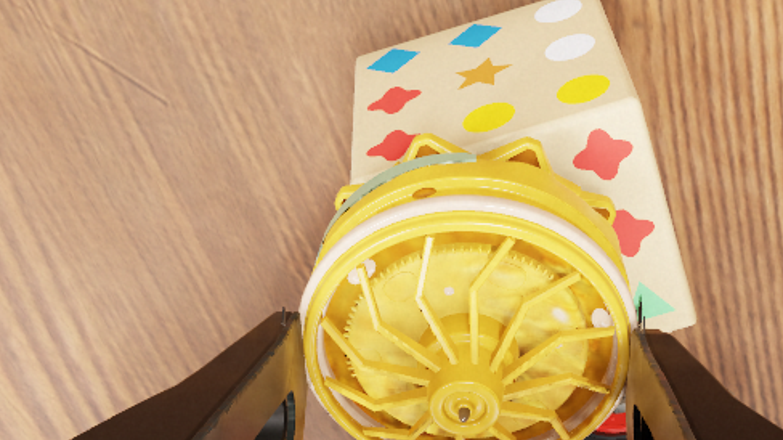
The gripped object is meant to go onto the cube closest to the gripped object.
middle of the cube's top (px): (535, 260)
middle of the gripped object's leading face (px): (474, 259)
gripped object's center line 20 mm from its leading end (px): (469, 336)
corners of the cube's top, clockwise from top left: (349, 186), (640, 97), (701, 326), (443, 404)
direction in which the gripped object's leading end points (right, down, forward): [-0.01, -0.51, 0.86]
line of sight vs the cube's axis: 35.1°
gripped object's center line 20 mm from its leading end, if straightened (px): (484, 334)
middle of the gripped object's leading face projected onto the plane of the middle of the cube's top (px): (471, 238)
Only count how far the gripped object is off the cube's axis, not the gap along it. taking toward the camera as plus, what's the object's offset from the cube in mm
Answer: +6.6 mm
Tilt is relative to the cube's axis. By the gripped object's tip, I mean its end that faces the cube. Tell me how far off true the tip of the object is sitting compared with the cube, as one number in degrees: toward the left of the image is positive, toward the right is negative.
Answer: -6.3°
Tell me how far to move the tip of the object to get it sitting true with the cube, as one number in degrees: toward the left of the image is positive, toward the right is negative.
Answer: 6.3°
